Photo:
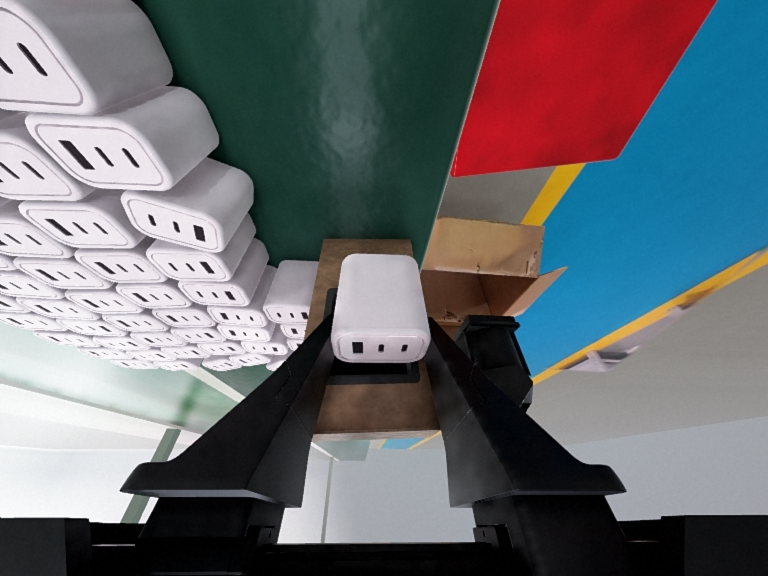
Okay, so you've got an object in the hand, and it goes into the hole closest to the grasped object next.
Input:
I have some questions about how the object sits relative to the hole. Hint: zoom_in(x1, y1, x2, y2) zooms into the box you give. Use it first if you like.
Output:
zoom_in(270, 240, 470, 440)
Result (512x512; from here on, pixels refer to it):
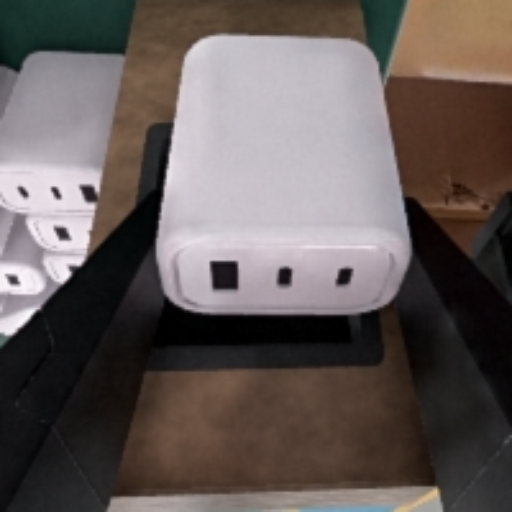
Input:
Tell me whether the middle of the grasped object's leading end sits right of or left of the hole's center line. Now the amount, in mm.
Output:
6 mm right
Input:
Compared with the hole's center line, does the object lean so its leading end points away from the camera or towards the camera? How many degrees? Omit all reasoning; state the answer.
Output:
4.1° towards
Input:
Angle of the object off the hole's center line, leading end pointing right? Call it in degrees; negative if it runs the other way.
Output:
-1.5
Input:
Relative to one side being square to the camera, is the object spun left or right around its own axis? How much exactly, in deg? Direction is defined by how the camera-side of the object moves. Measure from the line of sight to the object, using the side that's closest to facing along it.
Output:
4.0° right
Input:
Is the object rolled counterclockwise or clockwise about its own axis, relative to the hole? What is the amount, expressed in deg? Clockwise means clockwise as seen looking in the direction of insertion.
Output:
0.8° clockwise
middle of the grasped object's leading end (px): (278, 207)
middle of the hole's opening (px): (251, 228)
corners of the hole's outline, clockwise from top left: (162, 137), (340, 136), (362, 342), (135, 347)
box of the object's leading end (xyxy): [188, 122, 370, 316]
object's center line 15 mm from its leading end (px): (281, 166)
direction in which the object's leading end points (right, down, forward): [-0.06, 0.68, 0.73]
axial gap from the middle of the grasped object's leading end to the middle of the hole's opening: 10 mm
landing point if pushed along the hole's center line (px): (278, 230)
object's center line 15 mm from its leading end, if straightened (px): (280, 170)
